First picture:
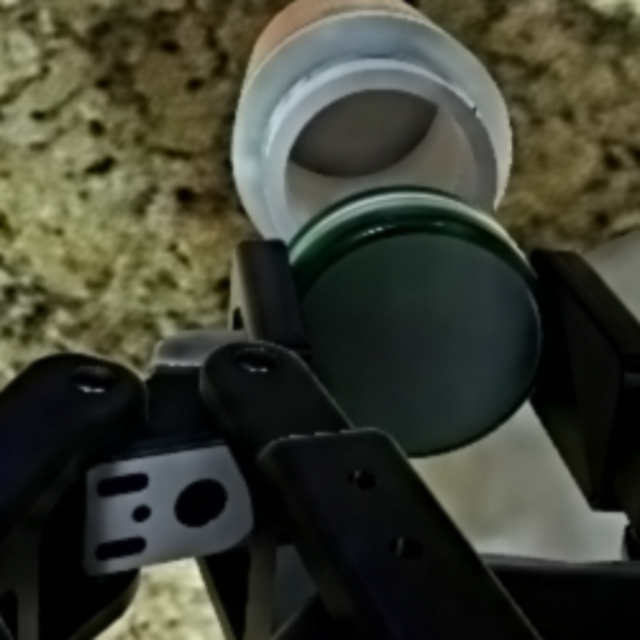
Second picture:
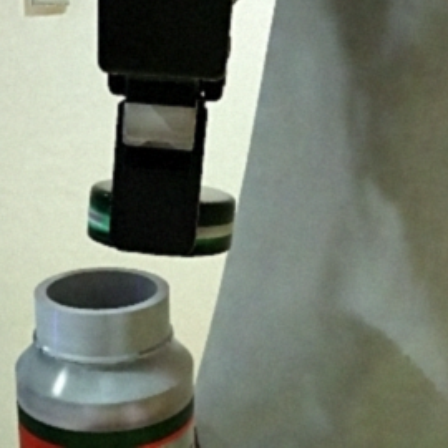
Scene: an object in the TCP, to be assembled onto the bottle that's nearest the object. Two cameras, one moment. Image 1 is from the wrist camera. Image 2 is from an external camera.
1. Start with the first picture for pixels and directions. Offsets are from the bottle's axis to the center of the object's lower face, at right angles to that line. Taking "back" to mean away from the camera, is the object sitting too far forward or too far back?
too far back
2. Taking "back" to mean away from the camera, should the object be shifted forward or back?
forward
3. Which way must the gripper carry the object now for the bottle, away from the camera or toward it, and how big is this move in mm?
Toward the camera, 15.8 mm.
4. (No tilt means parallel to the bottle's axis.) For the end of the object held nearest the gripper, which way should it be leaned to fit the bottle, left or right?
left
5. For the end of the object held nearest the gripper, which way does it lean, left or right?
right
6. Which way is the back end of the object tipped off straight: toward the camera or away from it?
The back end is tipped away from the camera.
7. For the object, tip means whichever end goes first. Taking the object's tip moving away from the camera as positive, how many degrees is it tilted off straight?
-7°
